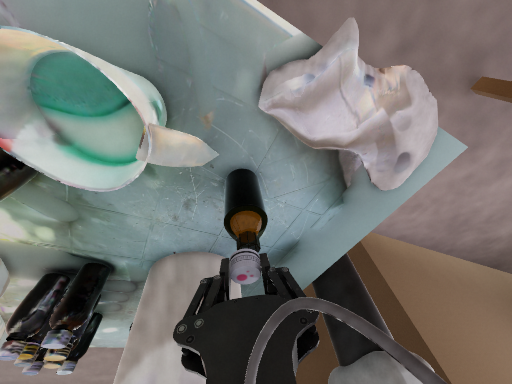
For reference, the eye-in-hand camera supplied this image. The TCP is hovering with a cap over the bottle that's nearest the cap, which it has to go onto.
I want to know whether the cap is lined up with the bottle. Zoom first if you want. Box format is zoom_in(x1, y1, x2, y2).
zoom_in(200, 210, 300, 310)
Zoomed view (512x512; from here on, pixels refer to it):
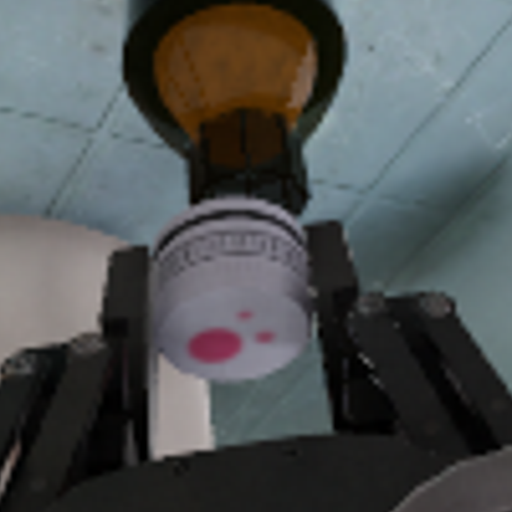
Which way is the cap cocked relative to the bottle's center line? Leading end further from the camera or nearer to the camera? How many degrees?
further, 6°
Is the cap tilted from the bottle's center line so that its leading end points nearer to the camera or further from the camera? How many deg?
further, 6°
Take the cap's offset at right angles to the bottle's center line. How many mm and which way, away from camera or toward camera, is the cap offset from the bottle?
3.6 mm away from the camera.
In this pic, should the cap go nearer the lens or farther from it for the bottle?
Nearer
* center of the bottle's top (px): (249, 204)
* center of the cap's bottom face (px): (228, 250)
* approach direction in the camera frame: [-0.11, -0.62, 0.78]
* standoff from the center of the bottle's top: 7.0 mm
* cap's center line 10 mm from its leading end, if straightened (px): (232, 298)
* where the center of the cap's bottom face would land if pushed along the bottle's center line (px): (226, 218)
